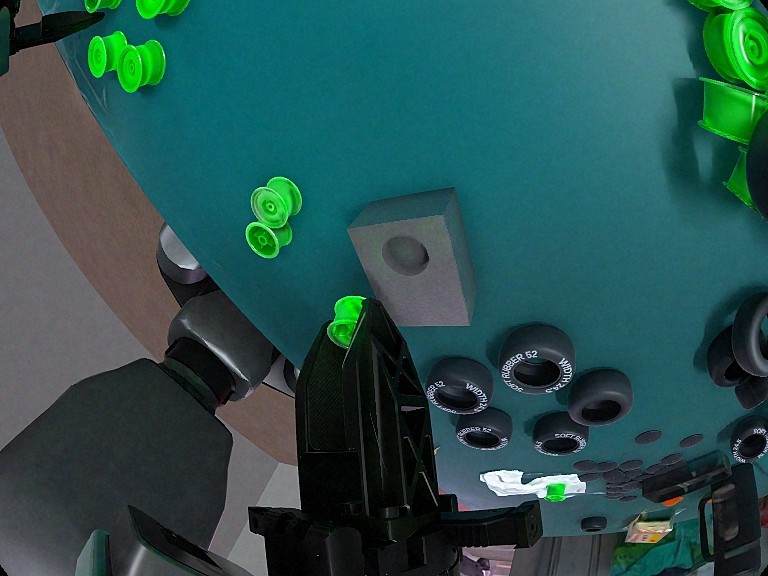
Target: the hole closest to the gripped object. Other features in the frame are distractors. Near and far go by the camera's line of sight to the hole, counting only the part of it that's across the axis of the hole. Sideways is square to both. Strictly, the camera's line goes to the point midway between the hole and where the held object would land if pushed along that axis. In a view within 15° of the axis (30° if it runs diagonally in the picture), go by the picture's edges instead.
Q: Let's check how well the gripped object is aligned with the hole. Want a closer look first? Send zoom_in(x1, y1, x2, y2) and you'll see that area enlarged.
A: zoom_in(300, 210, 440, 350)
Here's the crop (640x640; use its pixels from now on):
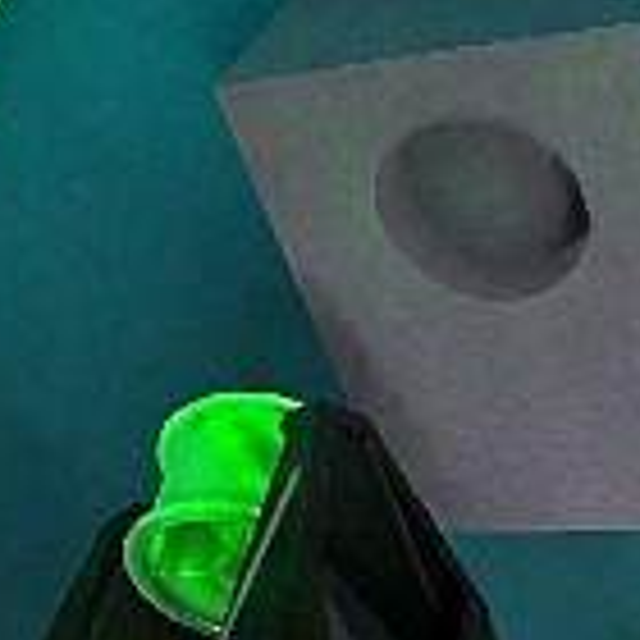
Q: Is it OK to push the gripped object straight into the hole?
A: Not yet. Tilt the gripped object's tail end 12° left, pivoting on its leading end. Shift the gripped object 5.5 mm right and 12.2 mm toward the camera. Then push it straight in.
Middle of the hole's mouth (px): (479, 210)
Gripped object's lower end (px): (271, 468)
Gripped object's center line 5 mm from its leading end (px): (259, 513)
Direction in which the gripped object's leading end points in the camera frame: [0.15, -0.71, 0.68]
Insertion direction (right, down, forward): [0.33, -0.62, 0.71]
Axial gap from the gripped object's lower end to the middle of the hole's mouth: 30.9 mm
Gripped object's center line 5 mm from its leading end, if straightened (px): (248, 507)
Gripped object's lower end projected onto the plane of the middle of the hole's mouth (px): (386, 266)
